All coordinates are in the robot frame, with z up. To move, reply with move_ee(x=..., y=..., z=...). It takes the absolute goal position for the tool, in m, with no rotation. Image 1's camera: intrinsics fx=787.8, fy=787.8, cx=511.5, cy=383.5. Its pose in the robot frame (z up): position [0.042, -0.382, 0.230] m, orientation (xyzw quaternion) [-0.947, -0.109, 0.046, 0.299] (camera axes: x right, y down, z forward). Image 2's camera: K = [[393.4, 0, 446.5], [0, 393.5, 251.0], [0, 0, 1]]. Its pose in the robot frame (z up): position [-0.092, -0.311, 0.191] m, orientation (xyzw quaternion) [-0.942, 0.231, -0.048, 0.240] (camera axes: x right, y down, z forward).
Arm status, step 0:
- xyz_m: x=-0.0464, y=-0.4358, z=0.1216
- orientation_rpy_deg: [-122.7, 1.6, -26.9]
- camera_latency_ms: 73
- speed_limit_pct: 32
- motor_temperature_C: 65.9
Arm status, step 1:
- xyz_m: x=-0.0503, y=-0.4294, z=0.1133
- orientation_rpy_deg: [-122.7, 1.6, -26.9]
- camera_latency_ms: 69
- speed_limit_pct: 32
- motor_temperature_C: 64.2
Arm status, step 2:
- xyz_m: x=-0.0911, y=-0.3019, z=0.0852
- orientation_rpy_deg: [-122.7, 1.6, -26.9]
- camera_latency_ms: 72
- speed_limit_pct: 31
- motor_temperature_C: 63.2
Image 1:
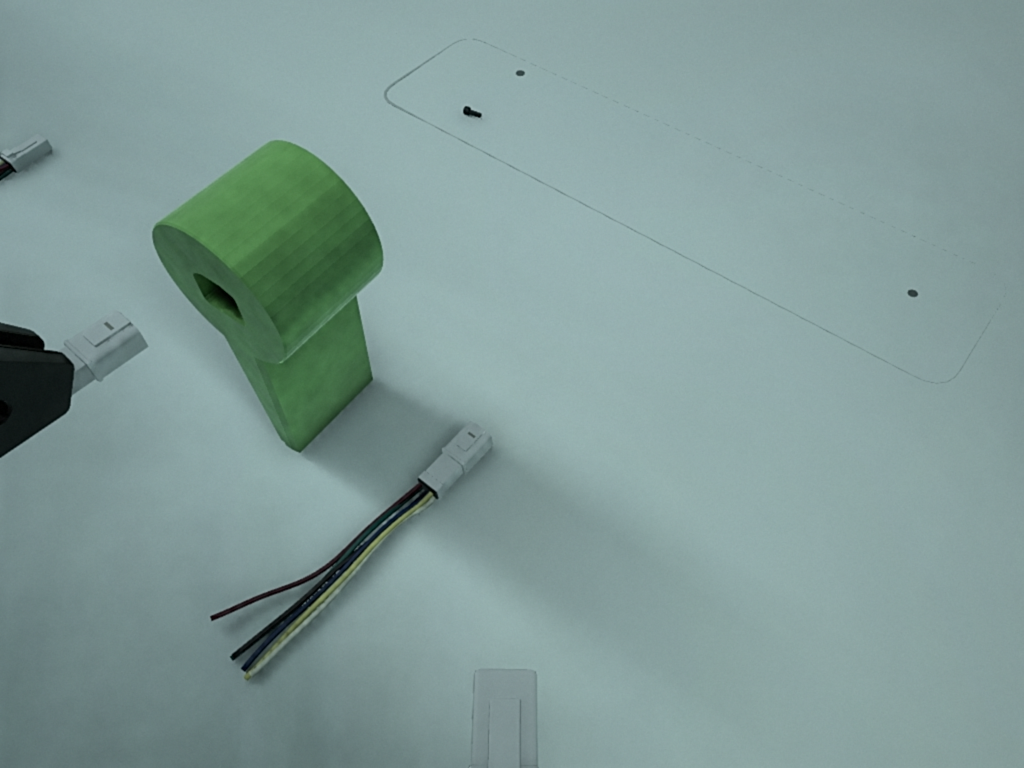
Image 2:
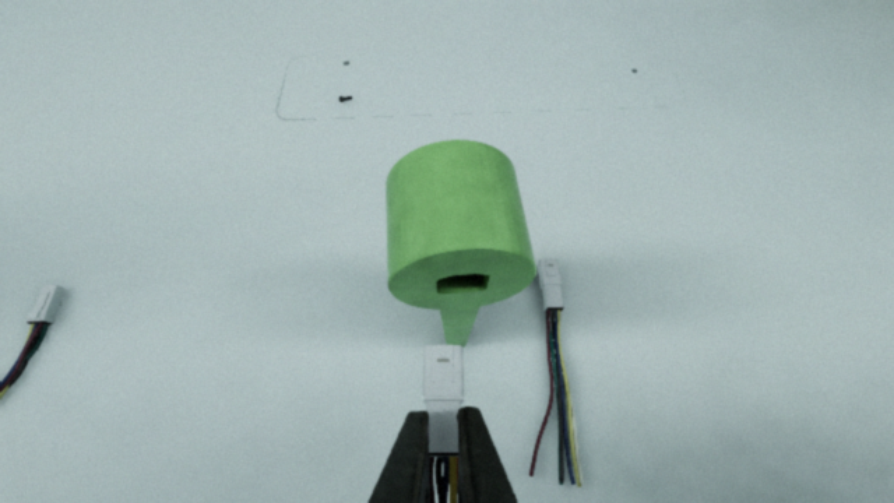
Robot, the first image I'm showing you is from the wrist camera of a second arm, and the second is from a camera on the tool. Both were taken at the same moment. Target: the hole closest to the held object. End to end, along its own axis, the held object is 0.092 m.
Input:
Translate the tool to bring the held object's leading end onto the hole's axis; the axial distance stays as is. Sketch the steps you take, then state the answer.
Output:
Now at x=-0.0911, y=-0.3019, z=0.0852
Move by x=0.0070, y=-0.0029, z=-0.0032
x: -0.0911 + 0.0070 = -0.0841
y: -0.3019 - 0.0029 = -0.3048
z: 0.0852 - 0.0032 = 0.0820
Answer: move_ee(x=-0.0841, y=-0.3048, z=0.0820)

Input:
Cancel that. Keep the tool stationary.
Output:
move_ee(x=-0.0911, y=-0.3019, z=0.0852)

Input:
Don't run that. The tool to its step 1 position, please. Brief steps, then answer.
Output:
Now at x=-0.0911, y=-0.3019, z=0.0852
Move by x=0.0408, y=-0.1275, z=0.0281
x: -0.0911 + 0.0408 = -0.0503
y: -0.3019 - 0.1275 = -0.4294
z: 0.0852 + 0.0281 = 0.1133
Answer: move_ee(x=-0.0503, y=-0.4294, z=0.1133)
